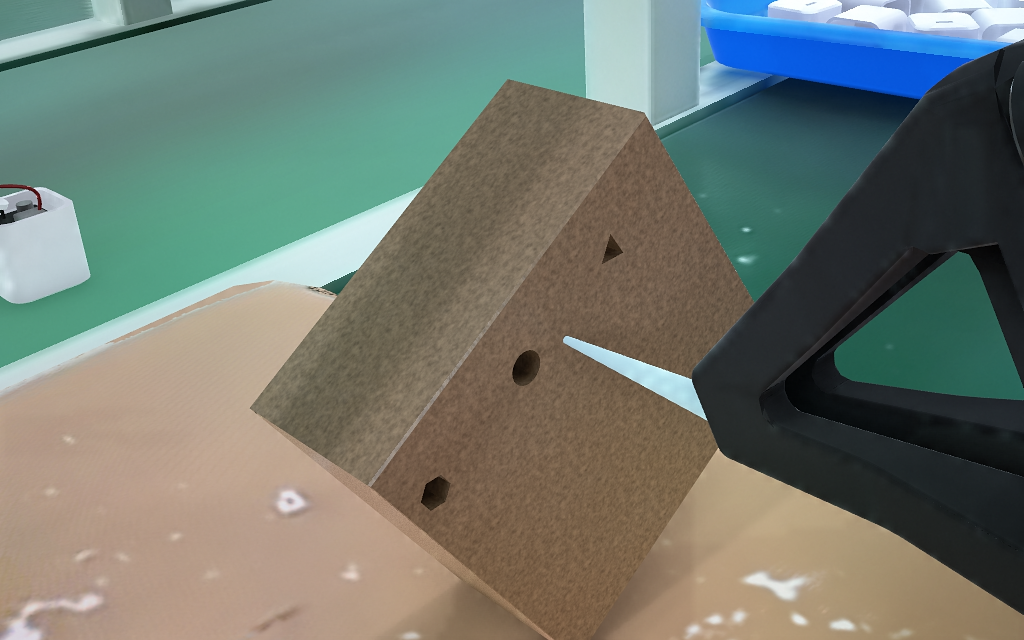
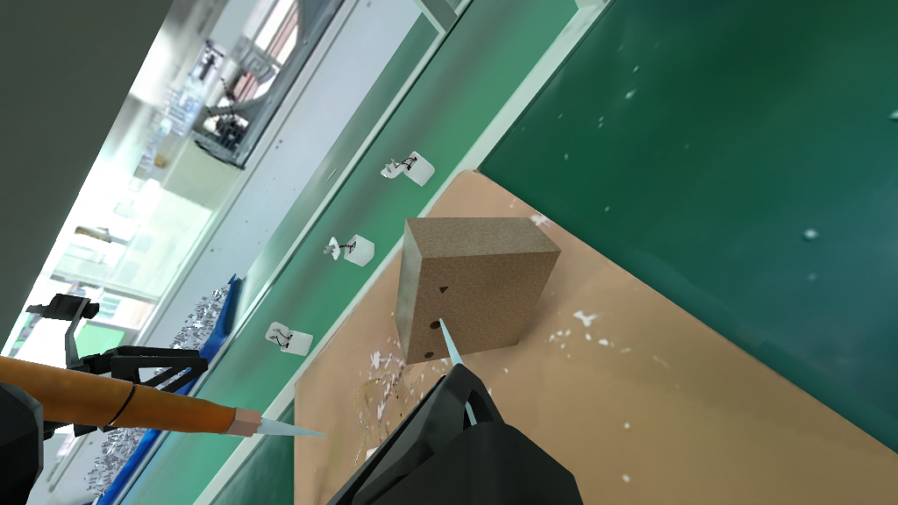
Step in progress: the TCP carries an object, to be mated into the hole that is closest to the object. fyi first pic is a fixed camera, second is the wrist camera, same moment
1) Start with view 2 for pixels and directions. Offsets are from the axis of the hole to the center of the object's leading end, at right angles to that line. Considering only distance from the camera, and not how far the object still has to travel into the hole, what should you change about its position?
Move it farther from the camera
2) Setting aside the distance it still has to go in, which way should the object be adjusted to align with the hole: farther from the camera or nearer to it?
Farther
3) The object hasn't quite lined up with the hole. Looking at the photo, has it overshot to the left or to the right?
It has overshot to the right.
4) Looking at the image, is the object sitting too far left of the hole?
No
